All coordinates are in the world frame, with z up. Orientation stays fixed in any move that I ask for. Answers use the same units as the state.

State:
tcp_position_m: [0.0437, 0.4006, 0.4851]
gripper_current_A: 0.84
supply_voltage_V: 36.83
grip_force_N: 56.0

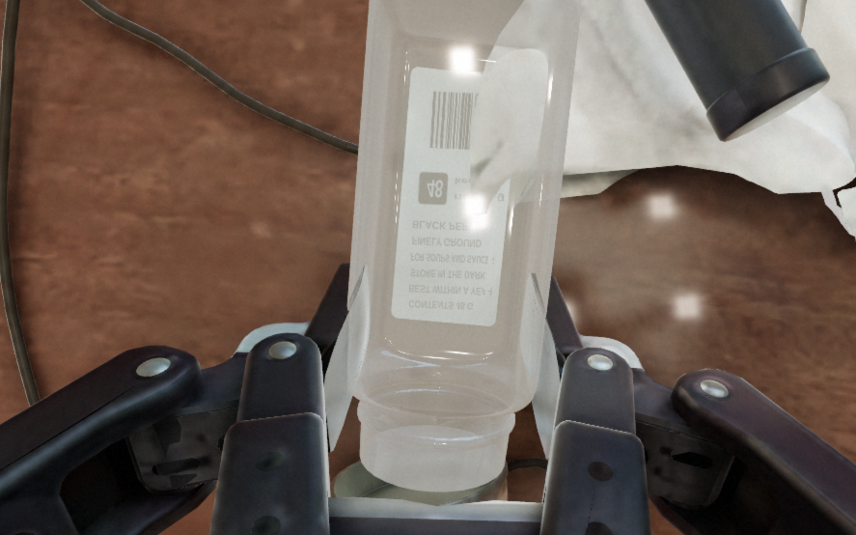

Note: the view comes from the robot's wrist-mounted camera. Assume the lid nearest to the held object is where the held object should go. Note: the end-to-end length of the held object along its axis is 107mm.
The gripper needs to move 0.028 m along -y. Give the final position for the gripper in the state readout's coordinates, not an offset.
[0.0437, 0.3726, 0.4851]
